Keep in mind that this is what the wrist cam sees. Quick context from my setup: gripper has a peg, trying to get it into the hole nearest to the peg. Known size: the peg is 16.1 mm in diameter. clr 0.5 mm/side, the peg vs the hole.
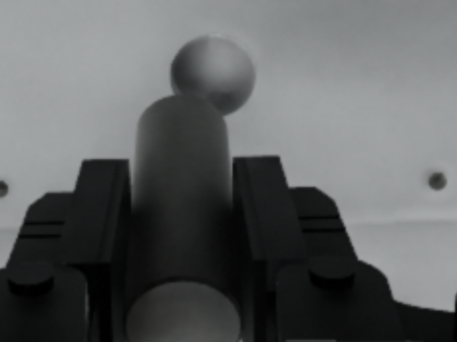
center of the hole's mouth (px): (213, 76)
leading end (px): (181, 133)
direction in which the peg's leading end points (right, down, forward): [0.00, -0.40, 0.92]
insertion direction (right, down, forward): [0.01, -0.21, 0.98]
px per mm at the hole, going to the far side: 4.8
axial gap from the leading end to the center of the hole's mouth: 29 mm
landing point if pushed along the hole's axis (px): (184, 85)
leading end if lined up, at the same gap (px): (215, 123)
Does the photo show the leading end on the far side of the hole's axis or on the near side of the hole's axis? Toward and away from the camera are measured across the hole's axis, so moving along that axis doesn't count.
far side
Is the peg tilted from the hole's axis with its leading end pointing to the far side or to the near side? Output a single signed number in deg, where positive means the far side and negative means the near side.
-12
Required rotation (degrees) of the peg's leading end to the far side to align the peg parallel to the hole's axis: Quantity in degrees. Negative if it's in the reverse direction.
12
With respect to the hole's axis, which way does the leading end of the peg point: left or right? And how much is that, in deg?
1° left
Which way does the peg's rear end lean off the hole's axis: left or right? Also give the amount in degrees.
1° right
